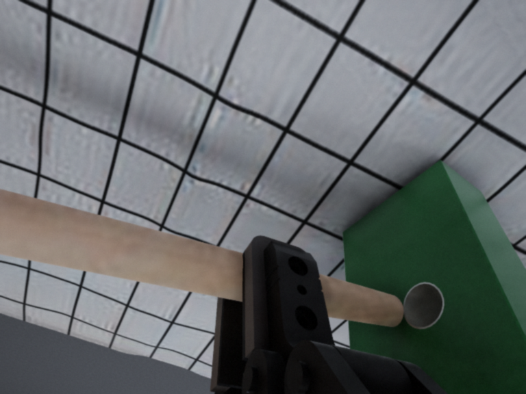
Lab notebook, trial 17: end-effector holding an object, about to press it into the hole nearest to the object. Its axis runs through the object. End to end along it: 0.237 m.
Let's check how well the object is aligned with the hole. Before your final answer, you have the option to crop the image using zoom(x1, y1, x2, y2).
zoom(320, 230, 470, 380)
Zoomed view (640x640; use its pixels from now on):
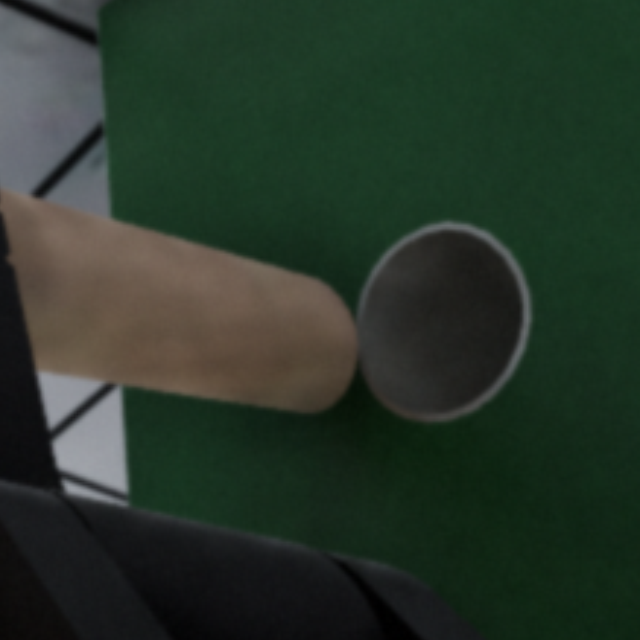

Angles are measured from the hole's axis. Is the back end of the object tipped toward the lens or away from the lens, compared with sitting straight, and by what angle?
Toward the lens, 5°

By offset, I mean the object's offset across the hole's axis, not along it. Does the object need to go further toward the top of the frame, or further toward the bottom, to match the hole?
Further toward the top

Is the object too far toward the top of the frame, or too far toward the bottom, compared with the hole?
Too far toward the bottom

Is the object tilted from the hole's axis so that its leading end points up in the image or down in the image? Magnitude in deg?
12° up

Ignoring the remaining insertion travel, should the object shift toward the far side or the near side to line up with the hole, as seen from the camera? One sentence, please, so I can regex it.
It should shift toward the near side.

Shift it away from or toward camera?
Toward

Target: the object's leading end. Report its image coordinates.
(313, 345)

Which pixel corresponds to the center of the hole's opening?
(436, 318)

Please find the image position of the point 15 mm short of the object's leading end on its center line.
(191, 317)

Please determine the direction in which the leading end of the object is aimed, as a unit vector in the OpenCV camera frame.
[0.88, 0.30, 0.37]

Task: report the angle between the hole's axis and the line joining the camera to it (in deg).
44

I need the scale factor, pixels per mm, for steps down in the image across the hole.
11.1

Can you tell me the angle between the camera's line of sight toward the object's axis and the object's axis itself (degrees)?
44

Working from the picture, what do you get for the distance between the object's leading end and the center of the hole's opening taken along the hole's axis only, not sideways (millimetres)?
2.8

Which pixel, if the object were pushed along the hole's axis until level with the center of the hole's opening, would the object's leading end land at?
(334, 356)

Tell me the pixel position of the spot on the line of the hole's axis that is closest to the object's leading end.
(415, 306)
